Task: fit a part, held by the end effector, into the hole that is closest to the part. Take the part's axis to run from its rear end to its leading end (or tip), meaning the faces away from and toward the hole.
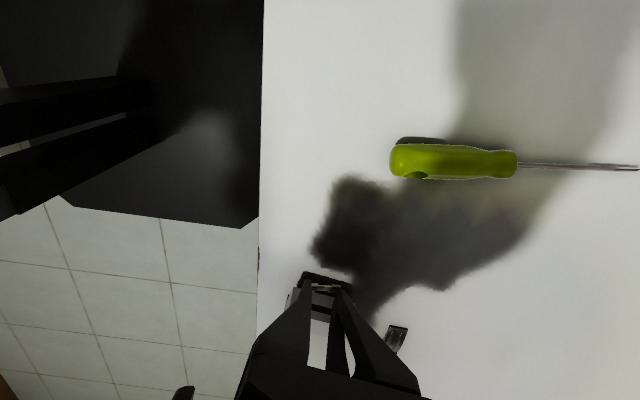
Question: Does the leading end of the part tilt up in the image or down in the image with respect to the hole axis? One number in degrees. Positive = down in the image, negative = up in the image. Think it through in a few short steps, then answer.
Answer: Leading end at (320, 290)
10 mm back along its center line: (325, 285)
If it were straight, that would be at (325, 284)
The difference has a component of 1.5 px down in the image
At about 1.52 px/mm, that's 1.5 / 1.52 = 1.0 mm
Its rear end leans asin(1.0 / 10) = 6° that way, so its leading end points up in the image
=> -6

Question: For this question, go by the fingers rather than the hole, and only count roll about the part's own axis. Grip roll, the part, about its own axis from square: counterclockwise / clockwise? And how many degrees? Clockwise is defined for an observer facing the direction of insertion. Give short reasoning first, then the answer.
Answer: Across its leading end, its midline runs from (305, 289) to (335, 291)
Square in the fingers, that would run from (306, 286) to (335, 295)
So it's rolled about 13° counterclockwise
=> 13° counterclockwise

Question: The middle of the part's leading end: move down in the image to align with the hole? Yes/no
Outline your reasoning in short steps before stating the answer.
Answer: Leading end at (320, 290), hole at (318, 308)
Gap along the axis ≈ 20.8 mm
Pushed straight in, it lands at (313, 302)
Its miss has a component of 5.3 px up in the image
Scale that way ≈ 1.42 px/mm
Offset = 5.3 / 1.42 = 3.7 mm
=> Yes

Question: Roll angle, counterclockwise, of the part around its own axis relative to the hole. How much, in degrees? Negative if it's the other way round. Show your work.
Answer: Across its leading end, its midline runs from (305, 289) to (335, 291)
Matched to the hole, that would run from (305, 286) to (335, 294)
So it's rolled about 12° counterclockwise
=> 12

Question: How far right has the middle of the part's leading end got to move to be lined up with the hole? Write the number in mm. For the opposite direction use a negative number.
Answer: 4.2

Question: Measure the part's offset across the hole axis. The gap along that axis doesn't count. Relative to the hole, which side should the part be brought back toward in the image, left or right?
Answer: Right
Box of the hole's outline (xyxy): [303, 301, 333, 315]
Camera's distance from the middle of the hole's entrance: 21.0 cm
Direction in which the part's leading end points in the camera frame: [-0.27, 0.56, 0.78]
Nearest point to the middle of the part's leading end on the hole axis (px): (327, 297)
